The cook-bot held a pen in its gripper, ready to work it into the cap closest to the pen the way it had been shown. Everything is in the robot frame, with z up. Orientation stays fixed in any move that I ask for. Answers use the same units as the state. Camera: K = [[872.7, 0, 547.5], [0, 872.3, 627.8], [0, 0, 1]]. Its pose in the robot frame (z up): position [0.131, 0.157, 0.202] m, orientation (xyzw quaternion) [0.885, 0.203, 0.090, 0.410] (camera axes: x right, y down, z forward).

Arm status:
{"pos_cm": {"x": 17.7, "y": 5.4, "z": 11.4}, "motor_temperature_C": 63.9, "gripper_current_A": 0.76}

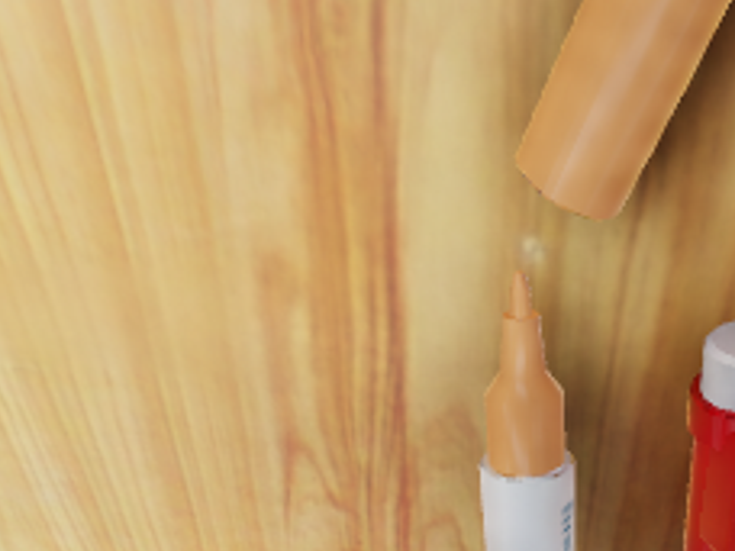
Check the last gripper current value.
0.76 A
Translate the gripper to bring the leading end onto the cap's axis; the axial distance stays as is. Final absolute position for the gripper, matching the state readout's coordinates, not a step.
{"x": 17.8, "y": 5.4, "z": 11.3}
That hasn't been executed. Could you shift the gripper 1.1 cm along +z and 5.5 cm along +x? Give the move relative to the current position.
{"x": 5.5, "y": 0.0, "z": 1.1}
